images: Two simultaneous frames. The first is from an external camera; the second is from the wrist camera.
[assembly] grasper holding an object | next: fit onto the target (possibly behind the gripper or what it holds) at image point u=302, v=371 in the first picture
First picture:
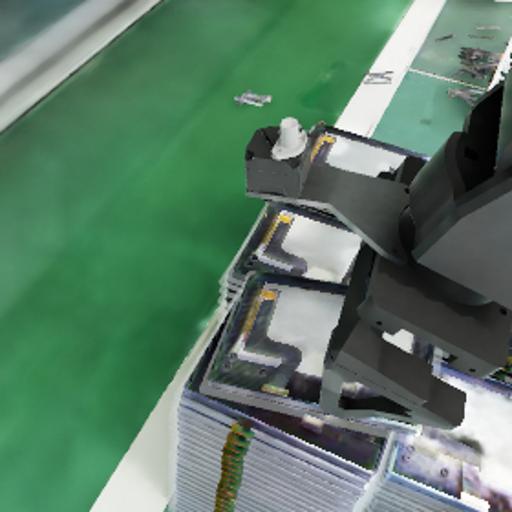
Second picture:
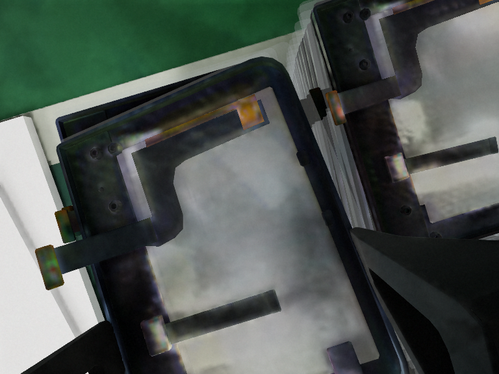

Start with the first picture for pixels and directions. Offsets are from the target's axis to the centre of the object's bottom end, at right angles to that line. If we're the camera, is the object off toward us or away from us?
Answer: away from us
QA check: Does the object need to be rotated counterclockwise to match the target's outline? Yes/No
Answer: No
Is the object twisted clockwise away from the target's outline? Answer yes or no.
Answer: No
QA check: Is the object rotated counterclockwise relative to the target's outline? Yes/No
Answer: Yes
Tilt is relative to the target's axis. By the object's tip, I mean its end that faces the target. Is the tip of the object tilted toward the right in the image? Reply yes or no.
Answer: yes
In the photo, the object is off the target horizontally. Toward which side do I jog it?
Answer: The left side
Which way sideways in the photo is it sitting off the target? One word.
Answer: right
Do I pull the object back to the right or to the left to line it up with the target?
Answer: left
